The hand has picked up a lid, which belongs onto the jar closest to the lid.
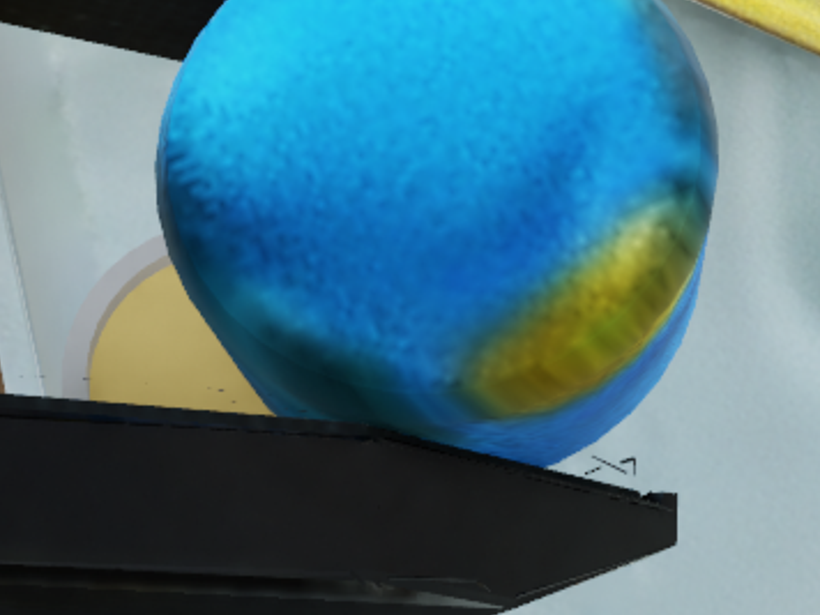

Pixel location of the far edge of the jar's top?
(241, 218)
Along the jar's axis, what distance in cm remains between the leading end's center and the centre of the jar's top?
3.3 cm
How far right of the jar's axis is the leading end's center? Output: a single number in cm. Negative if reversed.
1.7
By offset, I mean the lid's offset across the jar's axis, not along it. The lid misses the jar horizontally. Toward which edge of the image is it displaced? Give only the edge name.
right
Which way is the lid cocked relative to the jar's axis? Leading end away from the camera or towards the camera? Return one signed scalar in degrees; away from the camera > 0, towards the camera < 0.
1.1
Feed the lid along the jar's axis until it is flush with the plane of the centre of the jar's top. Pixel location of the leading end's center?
(421, 382)
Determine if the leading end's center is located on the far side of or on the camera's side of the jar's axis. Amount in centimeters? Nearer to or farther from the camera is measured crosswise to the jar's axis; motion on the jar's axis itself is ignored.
0.0 cm
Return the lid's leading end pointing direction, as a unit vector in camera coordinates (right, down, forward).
[0.03, 0.42, 0.91]
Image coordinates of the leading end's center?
(457, 244)
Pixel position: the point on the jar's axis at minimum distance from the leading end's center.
(209, 222)
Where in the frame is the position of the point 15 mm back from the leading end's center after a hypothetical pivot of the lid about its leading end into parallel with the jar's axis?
(481, 154)
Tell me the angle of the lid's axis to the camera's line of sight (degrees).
20.9°
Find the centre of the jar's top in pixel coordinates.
(225, 366)
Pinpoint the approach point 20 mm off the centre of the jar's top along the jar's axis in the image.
(216, 287)
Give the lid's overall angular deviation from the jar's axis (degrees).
9.9°
